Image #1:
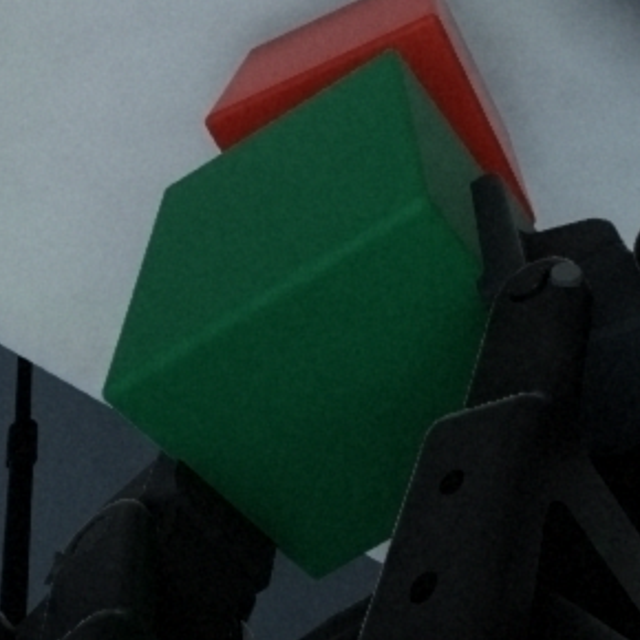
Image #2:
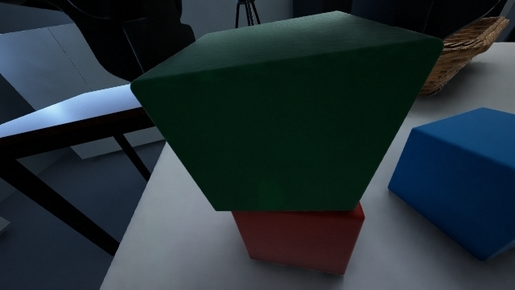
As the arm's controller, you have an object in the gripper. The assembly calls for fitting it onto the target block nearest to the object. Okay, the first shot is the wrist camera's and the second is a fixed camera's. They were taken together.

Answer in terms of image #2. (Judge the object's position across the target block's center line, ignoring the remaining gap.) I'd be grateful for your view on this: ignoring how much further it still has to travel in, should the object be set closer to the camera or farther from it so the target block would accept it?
farther
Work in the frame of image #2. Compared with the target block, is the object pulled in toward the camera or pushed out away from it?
Pulled in
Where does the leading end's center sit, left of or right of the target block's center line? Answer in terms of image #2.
Left
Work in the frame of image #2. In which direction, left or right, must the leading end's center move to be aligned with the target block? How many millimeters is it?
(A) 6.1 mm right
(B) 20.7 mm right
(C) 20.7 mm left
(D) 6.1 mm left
A
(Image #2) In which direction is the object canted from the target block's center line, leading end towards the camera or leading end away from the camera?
Away
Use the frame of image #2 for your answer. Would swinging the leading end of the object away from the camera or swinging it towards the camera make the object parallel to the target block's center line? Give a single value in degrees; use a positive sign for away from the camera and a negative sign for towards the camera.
-8.9
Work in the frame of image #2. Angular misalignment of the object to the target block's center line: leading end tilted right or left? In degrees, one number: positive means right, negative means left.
-0.9
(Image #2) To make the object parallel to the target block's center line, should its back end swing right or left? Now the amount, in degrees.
0.9° left
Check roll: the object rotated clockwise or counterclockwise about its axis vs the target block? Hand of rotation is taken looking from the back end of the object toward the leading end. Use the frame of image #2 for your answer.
Counterclockwise
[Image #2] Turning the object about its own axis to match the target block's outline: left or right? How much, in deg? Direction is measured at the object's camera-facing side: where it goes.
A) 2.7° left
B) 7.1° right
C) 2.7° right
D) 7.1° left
D
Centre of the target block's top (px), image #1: [375, 175]
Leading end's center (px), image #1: [351, 208]
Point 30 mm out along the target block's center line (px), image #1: [368, 254]
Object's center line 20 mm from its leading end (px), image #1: [356, 274]
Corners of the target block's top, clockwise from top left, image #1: [199, 121], [436, 11], [540, 227], [319, 324]
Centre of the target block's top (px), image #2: [292, 165]
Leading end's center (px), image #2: [278, 161]
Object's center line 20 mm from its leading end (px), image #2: [275, 126]
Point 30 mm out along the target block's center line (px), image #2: [289, 106]
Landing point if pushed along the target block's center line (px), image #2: [279, 168]
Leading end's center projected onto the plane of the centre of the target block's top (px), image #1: [353, 197]
